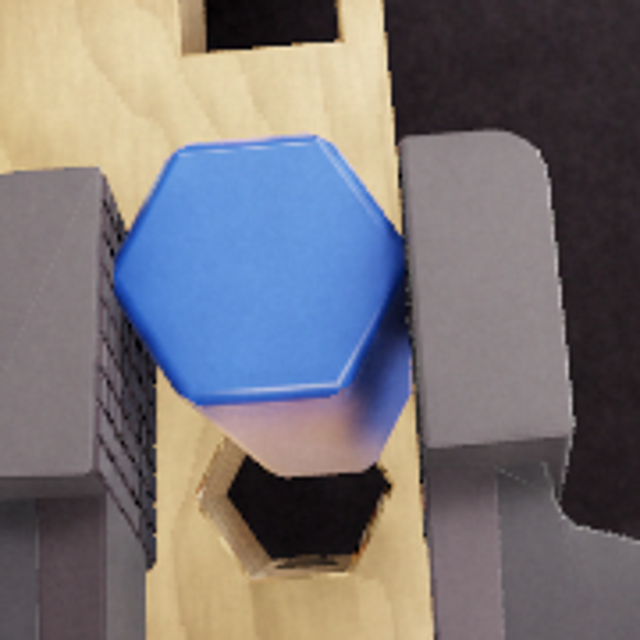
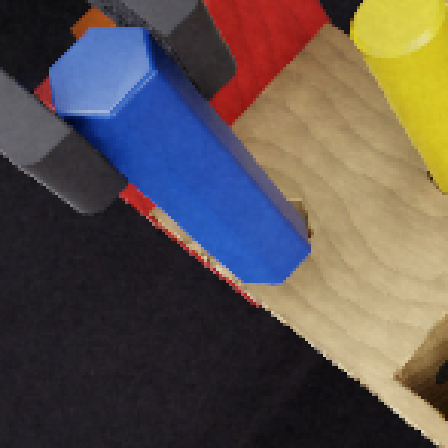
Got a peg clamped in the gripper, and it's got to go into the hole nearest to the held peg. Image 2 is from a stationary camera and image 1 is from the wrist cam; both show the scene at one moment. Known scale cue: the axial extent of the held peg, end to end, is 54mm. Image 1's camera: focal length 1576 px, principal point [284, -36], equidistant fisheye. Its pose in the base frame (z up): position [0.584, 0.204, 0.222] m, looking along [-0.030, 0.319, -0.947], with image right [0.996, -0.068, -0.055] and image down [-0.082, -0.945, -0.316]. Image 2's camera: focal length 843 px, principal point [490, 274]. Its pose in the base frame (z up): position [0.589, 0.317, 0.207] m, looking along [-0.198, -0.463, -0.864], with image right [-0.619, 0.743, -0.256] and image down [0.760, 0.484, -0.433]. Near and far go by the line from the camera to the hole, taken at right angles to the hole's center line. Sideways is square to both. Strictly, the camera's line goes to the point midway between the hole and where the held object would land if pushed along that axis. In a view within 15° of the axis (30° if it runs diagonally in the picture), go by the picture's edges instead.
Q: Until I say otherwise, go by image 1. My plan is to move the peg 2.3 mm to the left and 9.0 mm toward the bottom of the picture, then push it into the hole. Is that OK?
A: No. Swing the peg's back end 4.3 deg toward the bottom of the picture, pivoting on its leading end. Then make that move, and push it straight in.
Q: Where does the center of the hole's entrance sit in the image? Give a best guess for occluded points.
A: [295, 492]
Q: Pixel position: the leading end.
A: [317, 390]
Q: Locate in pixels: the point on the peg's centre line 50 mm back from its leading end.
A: [262, 279]
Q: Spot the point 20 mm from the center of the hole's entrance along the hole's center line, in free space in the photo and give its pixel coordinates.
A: [283, 495]
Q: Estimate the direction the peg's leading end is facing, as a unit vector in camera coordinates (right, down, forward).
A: [0.08, 0.39, 0.92]
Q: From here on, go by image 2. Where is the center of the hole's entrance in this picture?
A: [270, 234]
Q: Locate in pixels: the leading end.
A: [271, 249]
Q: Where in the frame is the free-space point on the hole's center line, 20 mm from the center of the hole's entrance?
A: [217, 181]
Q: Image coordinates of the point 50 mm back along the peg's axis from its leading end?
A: [117, 86]
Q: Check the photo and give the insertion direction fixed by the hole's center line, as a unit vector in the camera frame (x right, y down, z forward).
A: [0.26, 0.43, 0.86]
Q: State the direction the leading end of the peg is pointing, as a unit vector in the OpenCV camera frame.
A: [0.18, 0.41, 0.89]
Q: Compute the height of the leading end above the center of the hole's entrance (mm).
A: 7.0 mm
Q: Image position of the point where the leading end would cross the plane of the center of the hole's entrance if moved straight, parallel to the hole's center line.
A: [289, 266]
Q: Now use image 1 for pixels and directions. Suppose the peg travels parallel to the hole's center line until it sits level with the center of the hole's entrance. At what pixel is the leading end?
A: [320, 394]
